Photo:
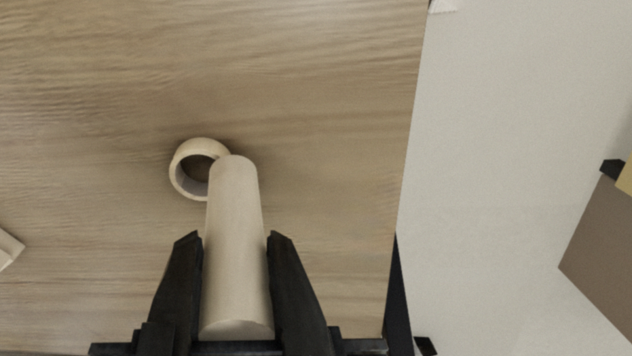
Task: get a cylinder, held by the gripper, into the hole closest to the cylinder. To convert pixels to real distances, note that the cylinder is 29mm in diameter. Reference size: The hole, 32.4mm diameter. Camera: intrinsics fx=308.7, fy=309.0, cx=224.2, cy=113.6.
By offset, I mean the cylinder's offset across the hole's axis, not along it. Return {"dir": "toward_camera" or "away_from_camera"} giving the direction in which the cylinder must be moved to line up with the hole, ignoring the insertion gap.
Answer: {"dir": "away_from_camera"}

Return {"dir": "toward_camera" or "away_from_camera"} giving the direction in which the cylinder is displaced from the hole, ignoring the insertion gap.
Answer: {"dir": "toward_camera"}

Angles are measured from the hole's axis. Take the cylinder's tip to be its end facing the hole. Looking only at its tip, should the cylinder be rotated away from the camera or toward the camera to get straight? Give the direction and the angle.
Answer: Away from the camera, 4°

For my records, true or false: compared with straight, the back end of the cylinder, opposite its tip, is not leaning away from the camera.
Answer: False

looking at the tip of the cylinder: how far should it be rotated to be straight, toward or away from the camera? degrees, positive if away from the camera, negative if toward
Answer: +4°

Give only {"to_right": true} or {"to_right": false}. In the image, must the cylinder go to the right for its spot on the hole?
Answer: {"to_right": false}

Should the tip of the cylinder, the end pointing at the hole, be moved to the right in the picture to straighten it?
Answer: Yes

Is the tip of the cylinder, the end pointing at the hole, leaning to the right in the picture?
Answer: No
